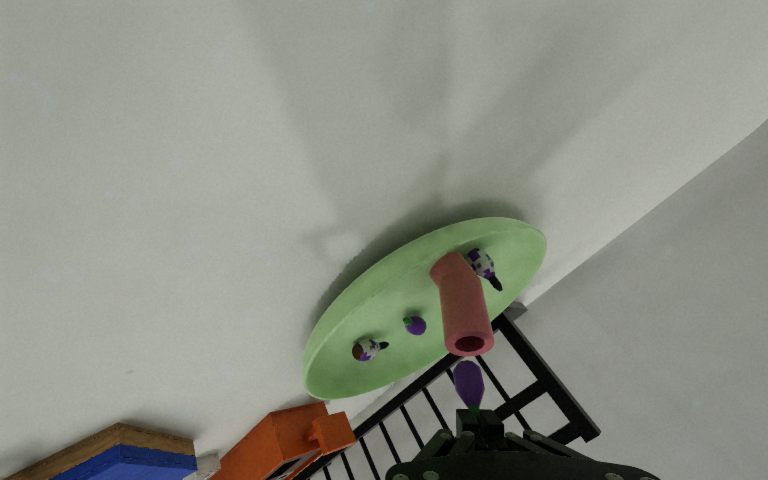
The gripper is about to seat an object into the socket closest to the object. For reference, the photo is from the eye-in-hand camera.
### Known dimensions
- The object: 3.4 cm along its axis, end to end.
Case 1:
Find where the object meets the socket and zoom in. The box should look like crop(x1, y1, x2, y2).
crop(390, 310, 510, 430)
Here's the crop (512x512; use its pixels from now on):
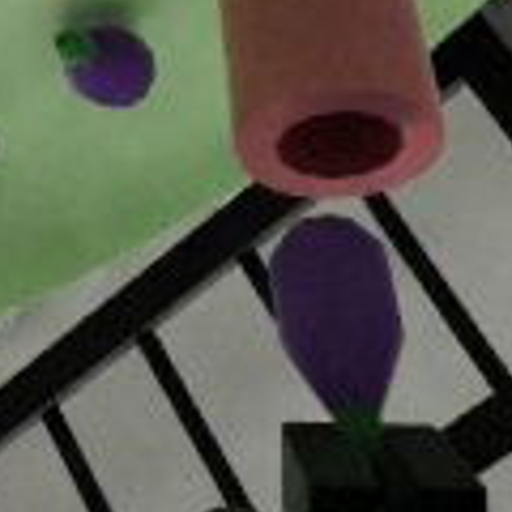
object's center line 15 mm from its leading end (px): (344, 348)
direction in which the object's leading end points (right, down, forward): [0.01, -0.65, 0.76]
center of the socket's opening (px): (339, 145)
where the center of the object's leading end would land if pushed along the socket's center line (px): (309, 146)
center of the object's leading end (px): (323, 235)
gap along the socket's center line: 13.0 mm

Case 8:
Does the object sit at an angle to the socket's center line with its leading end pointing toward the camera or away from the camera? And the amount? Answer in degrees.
1 degree away
